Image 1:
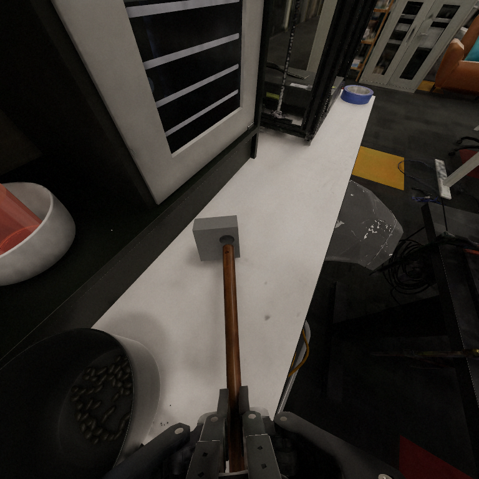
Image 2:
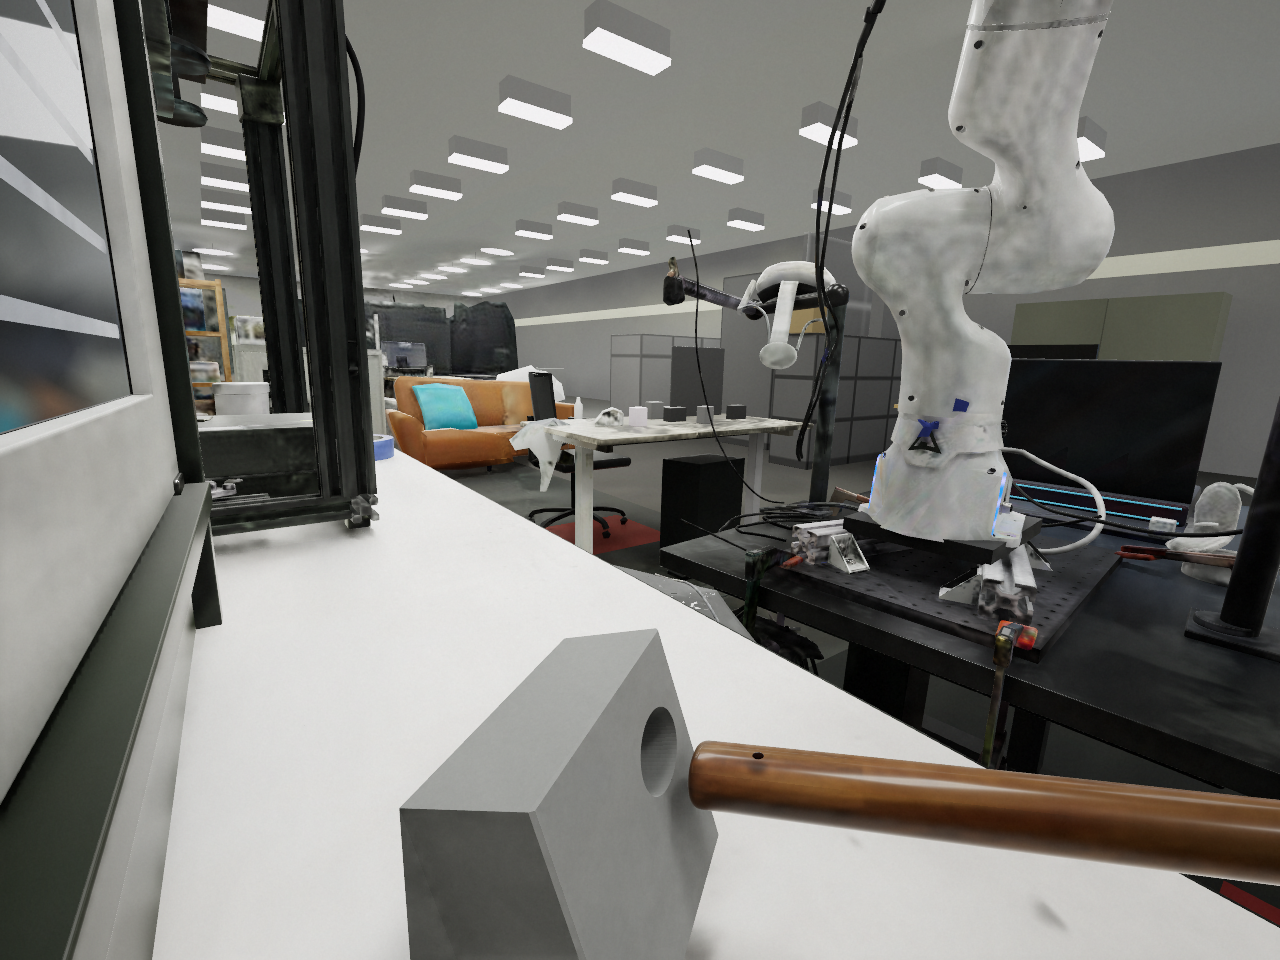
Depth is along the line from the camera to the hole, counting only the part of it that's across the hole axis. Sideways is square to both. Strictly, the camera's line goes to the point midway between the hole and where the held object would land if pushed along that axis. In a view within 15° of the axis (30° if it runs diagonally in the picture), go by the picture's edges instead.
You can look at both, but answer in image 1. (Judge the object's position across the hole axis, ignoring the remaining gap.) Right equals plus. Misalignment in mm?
2 mm
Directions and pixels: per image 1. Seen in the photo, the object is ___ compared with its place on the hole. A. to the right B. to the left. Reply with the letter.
A
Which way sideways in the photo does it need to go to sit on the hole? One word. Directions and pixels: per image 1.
left
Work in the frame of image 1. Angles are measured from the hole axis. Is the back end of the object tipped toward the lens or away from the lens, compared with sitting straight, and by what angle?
Away from the lens, 7.2°
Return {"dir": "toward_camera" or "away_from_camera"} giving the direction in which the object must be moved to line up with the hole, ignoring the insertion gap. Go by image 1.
{"dir": "toward_camera"}
